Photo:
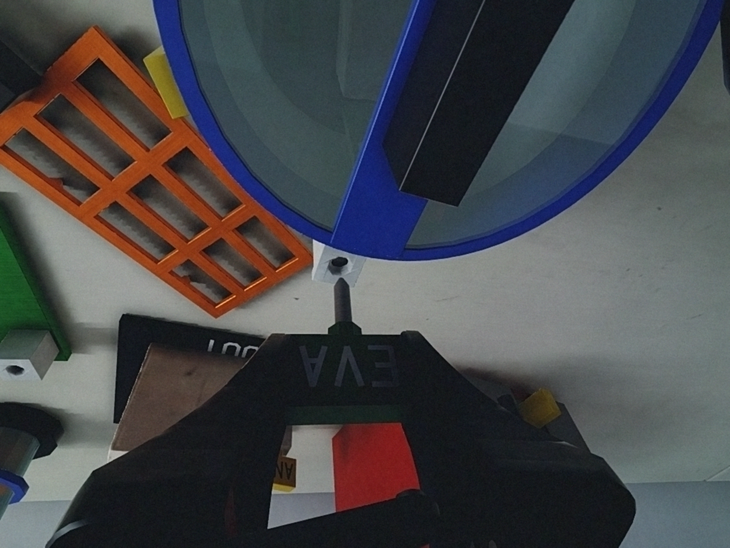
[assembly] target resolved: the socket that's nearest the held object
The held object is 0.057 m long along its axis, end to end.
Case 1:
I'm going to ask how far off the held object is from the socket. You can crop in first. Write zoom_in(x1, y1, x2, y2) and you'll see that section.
zoom_in(290, 240, 390, 340)
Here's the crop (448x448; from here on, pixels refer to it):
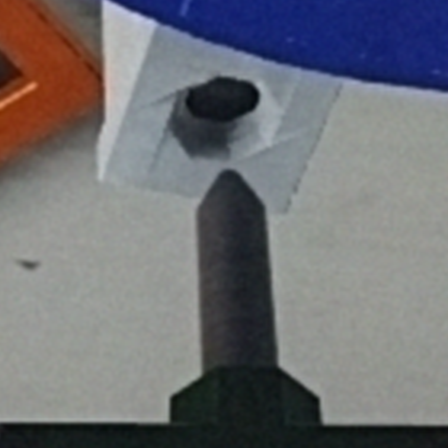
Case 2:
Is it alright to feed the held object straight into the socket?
Yes. It's lined up and straight, so push it straight in.
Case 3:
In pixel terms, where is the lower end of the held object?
[228, 176]
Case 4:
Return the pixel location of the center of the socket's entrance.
[226, 118]
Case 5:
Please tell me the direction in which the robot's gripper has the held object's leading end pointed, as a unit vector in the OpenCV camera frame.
[-0.08, -0.64, 0.76]
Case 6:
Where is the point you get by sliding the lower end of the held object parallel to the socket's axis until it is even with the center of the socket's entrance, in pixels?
[223, 122]
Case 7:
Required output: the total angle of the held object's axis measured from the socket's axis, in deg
2 degrees
